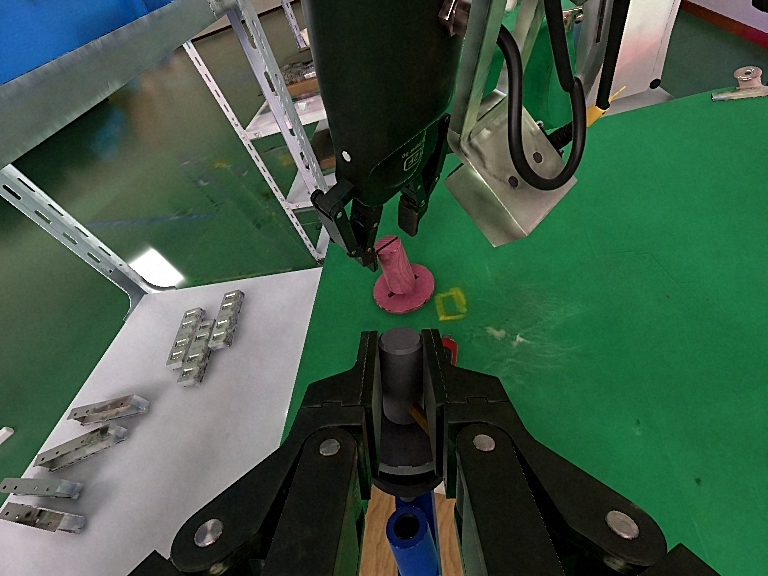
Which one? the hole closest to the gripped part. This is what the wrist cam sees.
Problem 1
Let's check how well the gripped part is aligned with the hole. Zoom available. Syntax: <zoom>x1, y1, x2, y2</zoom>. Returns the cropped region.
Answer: <zoom>350, 426, 500, 576</zoom>
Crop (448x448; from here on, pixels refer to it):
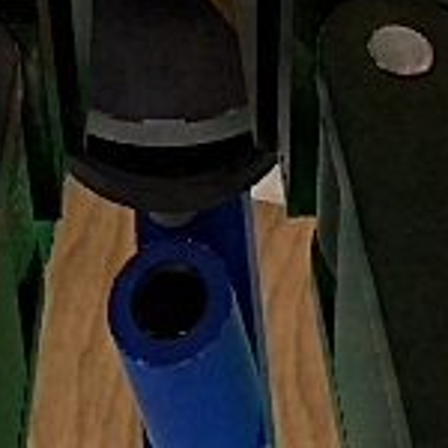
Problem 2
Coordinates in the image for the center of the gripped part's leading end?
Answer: (171, 200)
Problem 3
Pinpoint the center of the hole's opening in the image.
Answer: (169, 298)
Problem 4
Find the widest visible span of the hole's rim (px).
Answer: 70
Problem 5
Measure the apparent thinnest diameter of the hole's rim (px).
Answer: 61
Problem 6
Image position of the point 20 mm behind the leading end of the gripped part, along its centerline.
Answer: (167, 107)
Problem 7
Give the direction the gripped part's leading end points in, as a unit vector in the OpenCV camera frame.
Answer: [0.06, 0.89, 0.46]
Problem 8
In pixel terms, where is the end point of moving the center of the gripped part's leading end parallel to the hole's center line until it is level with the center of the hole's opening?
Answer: (180, 227)
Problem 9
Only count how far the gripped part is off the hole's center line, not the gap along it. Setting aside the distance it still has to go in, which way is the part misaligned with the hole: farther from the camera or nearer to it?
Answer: Farther
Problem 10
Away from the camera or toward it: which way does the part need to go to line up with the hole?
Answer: toward
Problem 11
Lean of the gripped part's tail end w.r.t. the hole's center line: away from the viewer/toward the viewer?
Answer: toward
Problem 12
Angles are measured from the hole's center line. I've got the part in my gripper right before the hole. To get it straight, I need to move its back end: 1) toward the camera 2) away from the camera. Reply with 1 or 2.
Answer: 2
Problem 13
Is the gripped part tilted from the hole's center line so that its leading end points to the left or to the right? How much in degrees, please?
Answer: 9 deg left
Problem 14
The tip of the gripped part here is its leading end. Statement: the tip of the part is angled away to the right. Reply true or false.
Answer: false
